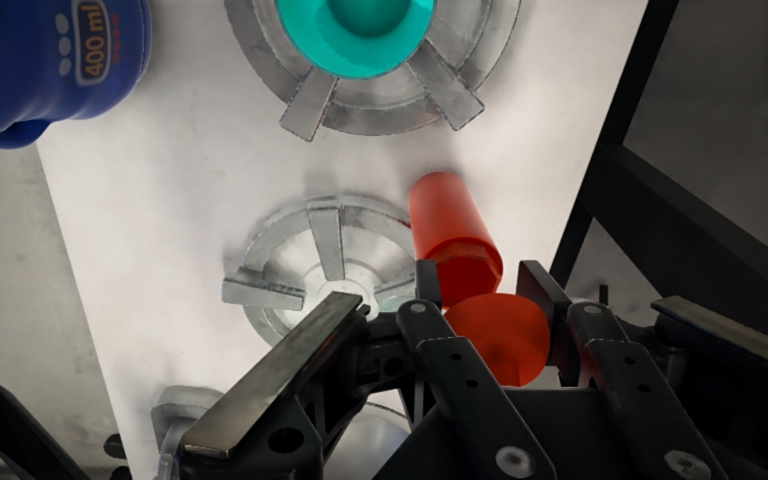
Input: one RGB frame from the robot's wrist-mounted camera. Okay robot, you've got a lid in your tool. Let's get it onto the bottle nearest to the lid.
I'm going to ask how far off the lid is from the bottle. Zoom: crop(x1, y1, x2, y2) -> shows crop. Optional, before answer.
crop(390, 180, 640, 430)
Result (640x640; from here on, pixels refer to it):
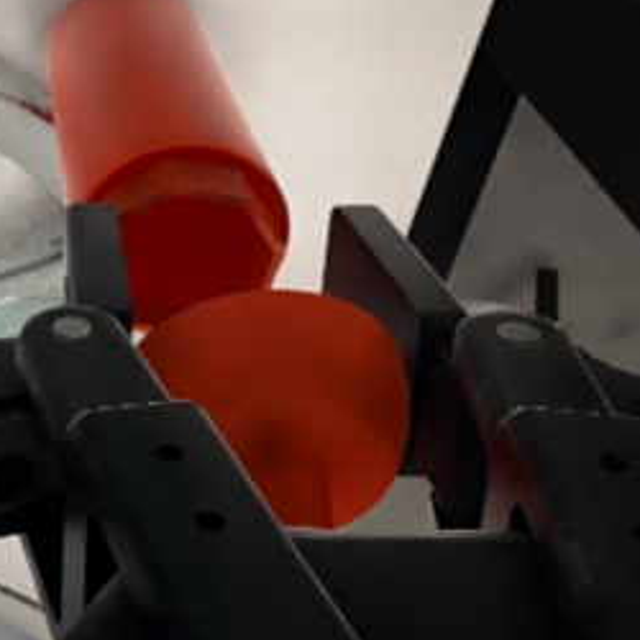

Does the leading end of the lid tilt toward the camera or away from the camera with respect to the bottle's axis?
toward

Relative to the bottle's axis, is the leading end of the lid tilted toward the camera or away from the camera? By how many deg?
toward, 7.5°

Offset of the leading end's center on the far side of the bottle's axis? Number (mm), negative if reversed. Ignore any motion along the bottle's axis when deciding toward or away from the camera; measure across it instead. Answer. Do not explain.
-5.1

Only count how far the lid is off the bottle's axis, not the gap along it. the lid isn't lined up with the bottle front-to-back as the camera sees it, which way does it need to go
back, away from the camera

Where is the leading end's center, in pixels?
(254, 390)

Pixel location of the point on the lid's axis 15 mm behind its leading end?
(278, 493)

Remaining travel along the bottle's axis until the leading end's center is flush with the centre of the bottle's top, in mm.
34.6 mm

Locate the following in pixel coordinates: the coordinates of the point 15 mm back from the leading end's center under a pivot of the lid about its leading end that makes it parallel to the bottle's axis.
(277, 481)

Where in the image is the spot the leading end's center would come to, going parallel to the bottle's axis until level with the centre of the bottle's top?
(215, 233)
